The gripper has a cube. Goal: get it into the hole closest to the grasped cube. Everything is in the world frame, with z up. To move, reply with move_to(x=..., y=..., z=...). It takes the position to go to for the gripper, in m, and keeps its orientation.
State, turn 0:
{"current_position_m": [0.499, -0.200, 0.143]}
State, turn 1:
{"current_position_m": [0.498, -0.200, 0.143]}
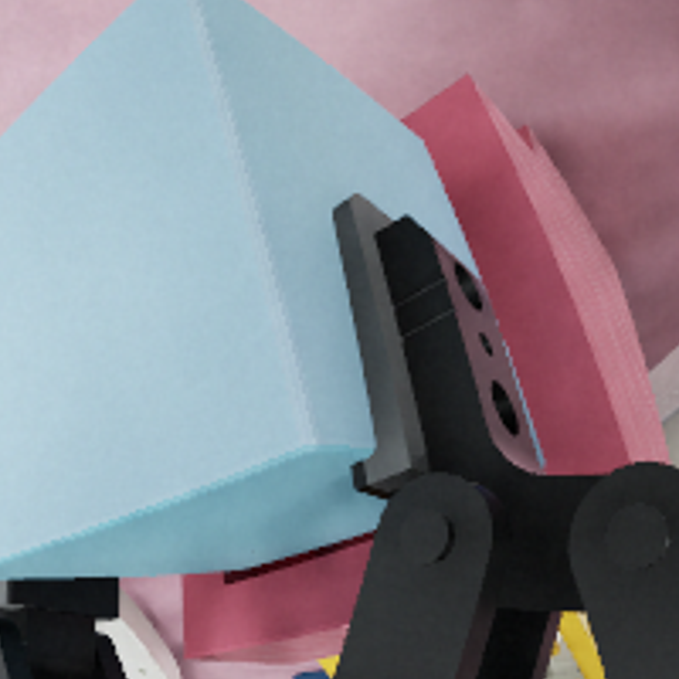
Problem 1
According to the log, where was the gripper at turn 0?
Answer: [0.499, -0.200, 0.143]
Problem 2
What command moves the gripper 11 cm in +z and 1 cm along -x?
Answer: move_to(x=0.488, y=-0.200, z=0.253)
